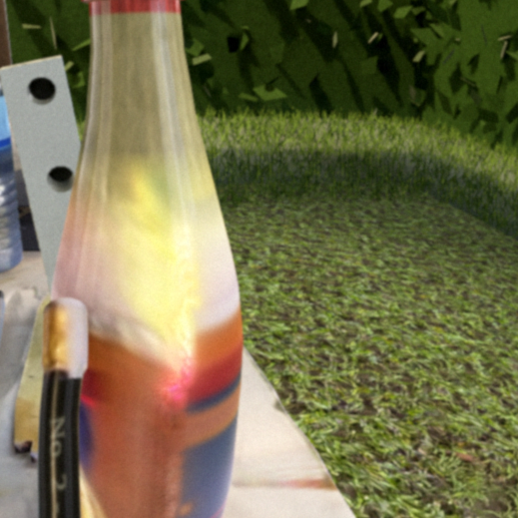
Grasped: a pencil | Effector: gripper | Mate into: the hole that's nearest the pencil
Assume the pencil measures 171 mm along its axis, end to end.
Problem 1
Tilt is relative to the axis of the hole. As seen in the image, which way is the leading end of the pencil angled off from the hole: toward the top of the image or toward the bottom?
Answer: top
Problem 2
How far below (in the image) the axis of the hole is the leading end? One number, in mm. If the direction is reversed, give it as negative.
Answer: 0.3
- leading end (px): (65, 309)
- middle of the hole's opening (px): (60, 179)
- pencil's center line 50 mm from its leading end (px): (68, 483)
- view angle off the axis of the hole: 12°
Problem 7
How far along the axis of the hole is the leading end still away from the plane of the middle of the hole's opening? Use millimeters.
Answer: Hard to tell from nearly end-on: roughly 132 to 165 mm. A look from the side would help.
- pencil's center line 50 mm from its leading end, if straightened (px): (67, 412)
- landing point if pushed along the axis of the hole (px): (60, 179)
